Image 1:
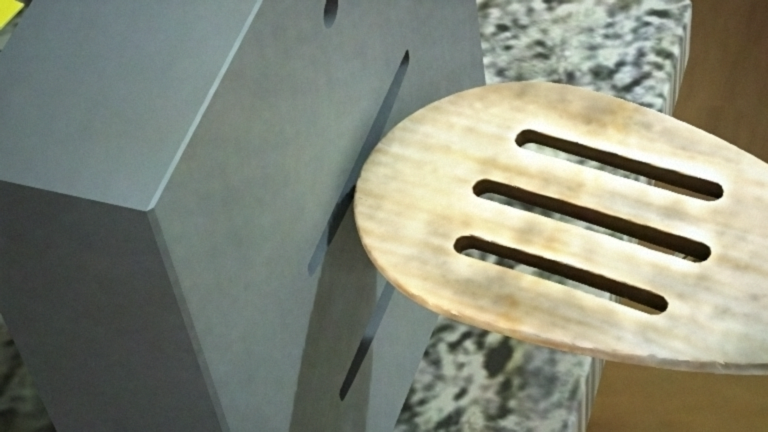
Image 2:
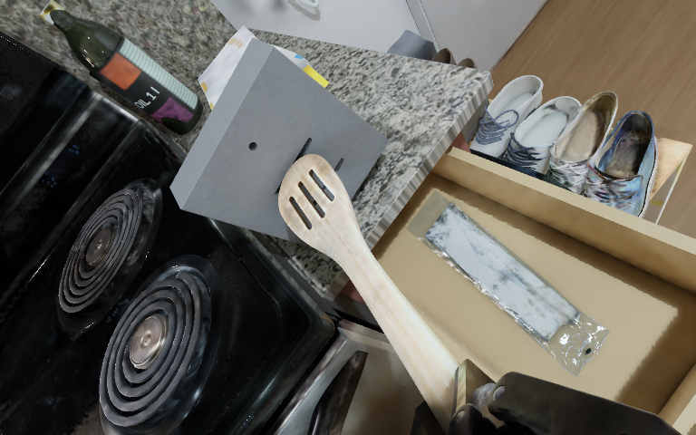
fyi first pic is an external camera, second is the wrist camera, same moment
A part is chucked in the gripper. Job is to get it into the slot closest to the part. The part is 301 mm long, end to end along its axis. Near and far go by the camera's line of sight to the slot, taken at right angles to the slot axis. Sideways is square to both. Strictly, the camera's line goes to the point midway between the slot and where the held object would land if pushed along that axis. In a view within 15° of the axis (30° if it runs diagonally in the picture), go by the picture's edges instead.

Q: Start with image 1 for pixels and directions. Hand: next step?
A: Tilt the part's tail end 4° toward the top of the picture and 7° further from the camera, pivoting on its leading end. Shift the part 0.9 mm toward the bottom of the picture and 5.0 mm further from the camera. Then push it straight in.
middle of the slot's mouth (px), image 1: [361, 163]
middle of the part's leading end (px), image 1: [369, 160]
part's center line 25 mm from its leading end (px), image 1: [485, 193]
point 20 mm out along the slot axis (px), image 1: [458, 183]
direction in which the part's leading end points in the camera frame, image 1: [-0.88, -0.26, 0.41]
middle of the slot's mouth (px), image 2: [294, 167]
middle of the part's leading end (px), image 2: [290, 169]
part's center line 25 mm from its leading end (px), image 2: [301, 184]
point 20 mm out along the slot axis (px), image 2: [305, 177]
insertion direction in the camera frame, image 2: [-0.56, -0.50, 0.66]
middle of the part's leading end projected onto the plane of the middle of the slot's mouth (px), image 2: [288, 167]
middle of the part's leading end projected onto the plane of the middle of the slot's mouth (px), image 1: [354, 157]
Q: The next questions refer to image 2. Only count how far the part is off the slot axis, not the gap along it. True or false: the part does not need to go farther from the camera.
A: False
